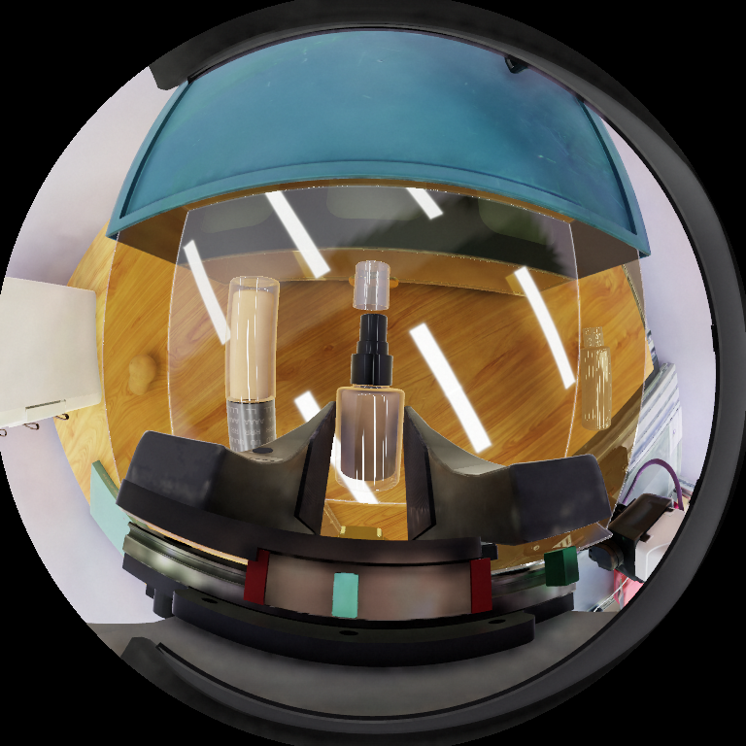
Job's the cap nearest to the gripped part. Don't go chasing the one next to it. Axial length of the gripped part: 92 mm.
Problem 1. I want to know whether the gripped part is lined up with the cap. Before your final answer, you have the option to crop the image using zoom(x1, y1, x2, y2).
zoom(330, 260, 490, 420)
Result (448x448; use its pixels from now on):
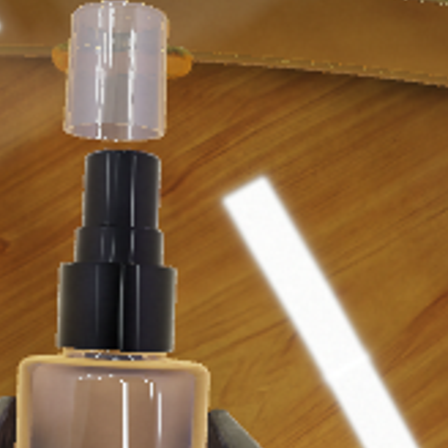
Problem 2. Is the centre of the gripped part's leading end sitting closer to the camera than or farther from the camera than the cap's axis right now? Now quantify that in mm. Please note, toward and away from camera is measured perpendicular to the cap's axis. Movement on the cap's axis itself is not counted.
Unclear from this view: probably between 0.0 mm and 13.0 mm farther. I'd look again from closer, or from another side.
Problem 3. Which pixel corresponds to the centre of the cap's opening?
[114, 132]
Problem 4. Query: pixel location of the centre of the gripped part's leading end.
[122, 156]
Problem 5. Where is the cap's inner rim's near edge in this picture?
[114, 124]
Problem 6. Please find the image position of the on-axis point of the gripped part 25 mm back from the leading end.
[117, 284]
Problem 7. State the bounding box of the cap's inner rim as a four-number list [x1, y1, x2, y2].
[68, 123, 160, 140]
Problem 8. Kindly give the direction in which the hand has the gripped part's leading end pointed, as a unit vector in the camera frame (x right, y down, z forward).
[0.04, -1.00, 0.00]
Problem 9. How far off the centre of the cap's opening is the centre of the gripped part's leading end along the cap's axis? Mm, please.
4.4 mm
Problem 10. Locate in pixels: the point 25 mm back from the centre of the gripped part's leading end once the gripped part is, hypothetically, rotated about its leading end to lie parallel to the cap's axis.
[117, 284]
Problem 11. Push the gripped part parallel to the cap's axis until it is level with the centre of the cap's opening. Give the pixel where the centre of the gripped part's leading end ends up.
[123, 134]
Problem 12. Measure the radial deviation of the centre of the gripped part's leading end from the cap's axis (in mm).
3.0
